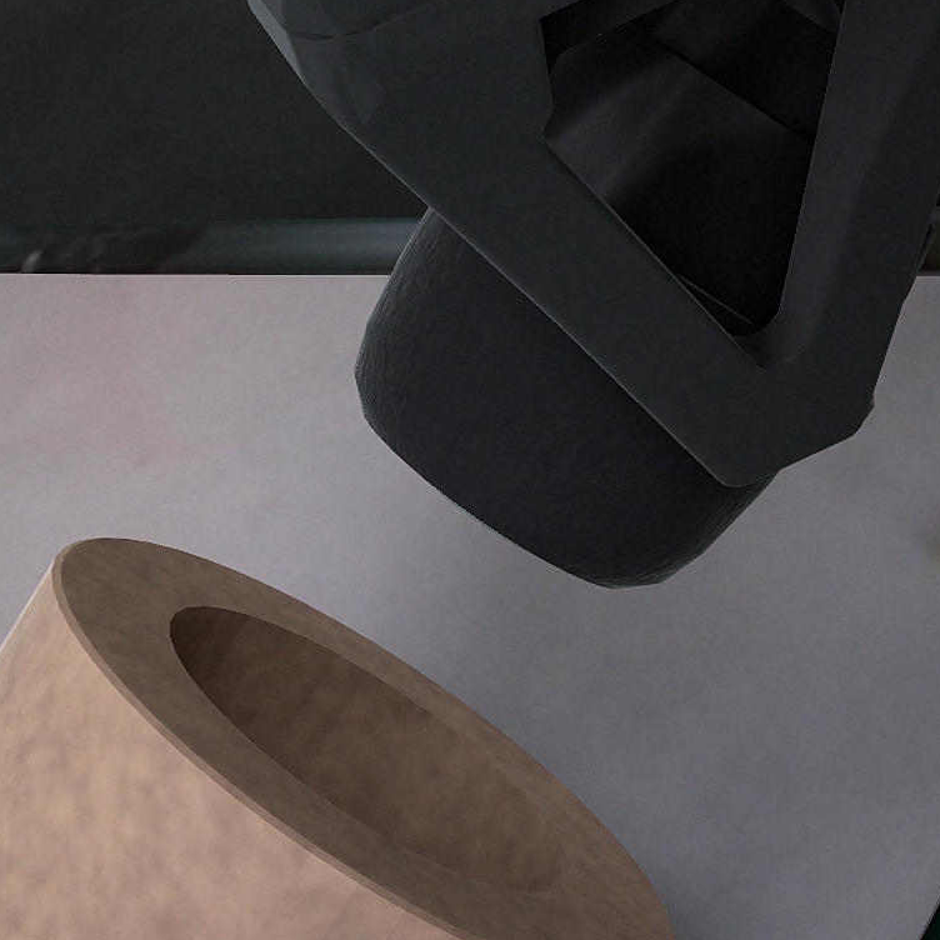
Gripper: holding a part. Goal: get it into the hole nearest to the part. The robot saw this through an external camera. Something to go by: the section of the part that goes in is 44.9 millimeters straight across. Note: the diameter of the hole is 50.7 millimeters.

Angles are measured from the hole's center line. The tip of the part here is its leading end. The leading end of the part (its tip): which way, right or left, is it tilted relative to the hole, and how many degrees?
Left, 2°
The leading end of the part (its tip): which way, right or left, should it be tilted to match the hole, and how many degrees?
Right, 2°
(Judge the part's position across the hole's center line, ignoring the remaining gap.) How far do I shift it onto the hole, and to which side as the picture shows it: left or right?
4 mm to the right
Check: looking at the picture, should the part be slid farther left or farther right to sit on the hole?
Farther right
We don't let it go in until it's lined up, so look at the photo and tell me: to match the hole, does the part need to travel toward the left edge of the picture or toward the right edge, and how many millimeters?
Toward the right edge, 4 mm
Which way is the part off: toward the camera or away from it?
Toward the camera, 2 mm.
